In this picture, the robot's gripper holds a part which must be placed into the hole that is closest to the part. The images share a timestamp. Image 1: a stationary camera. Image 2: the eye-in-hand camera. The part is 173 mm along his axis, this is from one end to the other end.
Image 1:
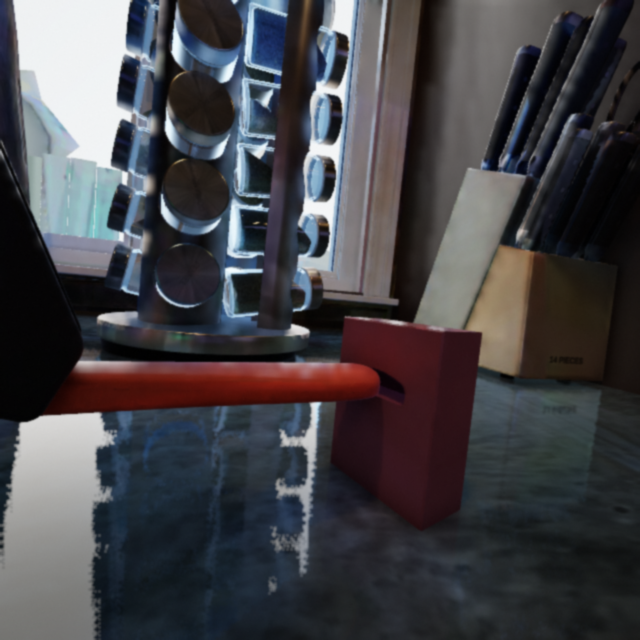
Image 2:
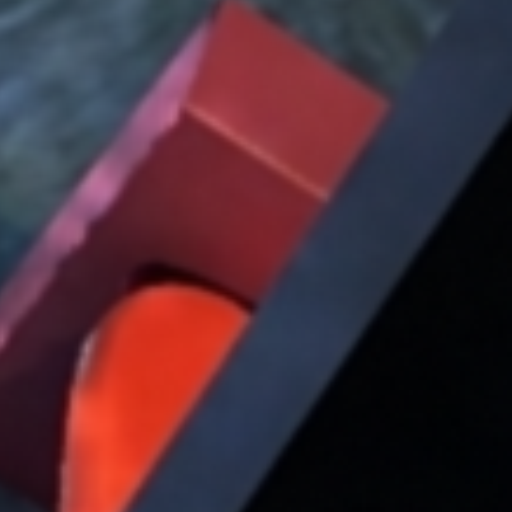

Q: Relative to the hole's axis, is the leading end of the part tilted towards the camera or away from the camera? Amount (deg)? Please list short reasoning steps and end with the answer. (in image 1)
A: If it were straight, the part would be seen about 46° from end-on
It's seen about 41° from end-on
Its rear end leans 46 - 41 = 5° towards the camera, so its leading end points away from the camera
So: away, 5°
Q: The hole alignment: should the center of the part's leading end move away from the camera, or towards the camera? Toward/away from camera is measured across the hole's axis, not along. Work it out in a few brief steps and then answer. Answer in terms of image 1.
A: Image 1: leading end at (366, 376), hole at (374, 381)
Image 2: leading end at (216, 319), hole at (235, 332)
Let g be the gap along the axis, d the offset away from image 1's camera, and s the offset downward in image 1
s ≈ -1.8 mm
In image 1 it looks 2.4 mm out along the axis: 0.7 g + 0.71 d + 0.01 s = 2.4
In image 2 it looks -2.2 mm across the axis (right is positive): -1.0 d - 0.01 s = -2.2
Solving: g = 1.2 mm, d = 2.2 mm
So: towards
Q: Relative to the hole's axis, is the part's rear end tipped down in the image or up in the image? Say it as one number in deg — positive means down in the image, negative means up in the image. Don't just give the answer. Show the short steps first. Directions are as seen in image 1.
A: Leading end at (366, 376)
50 mm back along its center line: (203, 382)
If it were straight, that would be at (196, 391)
The difference has a component of 8.6 px up in the image
At about 4.87 px/mm, that's 8.6 / 4.87 = 1.8 mm
Its rear end leans asin(1.8 / 50) = 2° that way, so its leading end points down in the image
So: -2
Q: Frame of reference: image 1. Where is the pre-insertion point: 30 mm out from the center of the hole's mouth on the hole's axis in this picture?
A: (288, 390)
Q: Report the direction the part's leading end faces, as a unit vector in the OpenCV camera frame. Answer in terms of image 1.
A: [0.76, 0.09, 0.65]
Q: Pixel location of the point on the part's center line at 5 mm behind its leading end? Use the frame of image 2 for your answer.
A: (210, 352)
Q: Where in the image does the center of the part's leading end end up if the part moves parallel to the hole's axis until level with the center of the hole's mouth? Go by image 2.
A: (218, 310)
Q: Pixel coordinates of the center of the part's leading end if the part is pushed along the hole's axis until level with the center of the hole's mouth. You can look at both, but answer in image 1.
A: (368, 376)
